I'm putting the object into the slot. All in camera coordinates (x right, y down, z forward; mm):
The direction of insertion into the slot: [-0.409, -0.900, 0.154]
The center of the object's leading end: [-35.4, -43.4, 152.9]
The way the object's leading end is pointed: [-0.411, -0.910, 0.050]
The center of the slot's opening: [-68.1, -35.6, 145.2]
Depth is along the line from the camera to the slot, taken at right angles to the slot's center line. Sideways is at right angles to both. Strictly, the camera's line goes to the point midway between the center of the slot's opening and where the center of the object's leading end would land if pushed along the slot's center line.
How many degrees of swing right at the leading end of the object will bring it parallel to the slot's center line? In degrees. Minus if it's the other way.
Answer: 1.2

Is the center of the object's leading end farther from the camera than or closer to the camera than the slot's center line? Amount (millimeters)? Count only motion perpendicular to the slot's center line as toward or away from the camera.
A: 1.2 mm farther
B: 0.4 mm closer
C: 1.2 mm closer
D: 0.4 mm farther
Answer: A

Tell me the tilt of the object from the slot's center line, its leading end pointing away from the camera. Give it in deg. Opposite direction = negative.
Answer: -5.9

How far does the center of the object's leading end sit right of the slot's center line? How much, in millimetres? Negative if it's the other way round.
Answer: 34.0
